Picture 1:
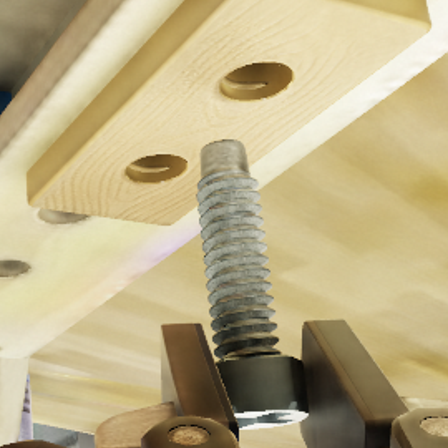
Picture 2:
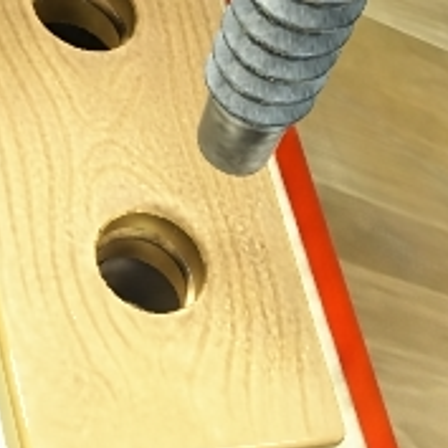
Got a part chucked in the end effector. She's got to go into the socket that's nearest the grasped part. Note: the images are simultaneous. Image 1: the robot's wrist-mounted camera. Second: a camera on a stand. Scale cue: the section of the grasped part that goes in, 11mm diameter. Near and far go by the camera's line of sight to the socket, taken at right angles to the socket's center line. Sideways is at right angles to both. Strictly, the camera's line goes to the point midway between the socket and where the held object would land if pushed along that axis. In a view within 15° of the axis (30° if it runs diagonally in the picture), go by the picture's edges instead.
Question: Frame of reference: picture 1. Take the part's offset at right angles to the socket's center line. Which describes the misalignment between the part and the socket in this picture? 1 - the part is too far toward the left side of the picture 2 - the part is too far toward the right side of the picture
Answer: 1
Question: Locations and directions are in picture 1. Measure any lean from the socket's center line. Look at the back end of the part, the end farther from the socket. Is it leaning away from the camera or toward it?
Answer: Away
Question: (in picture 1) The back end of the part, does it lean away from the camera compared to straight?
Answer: Yes
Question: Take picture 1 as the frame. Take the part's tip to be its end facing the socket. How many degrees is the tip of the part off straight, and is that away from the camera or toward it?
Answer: 3°, toward the camera
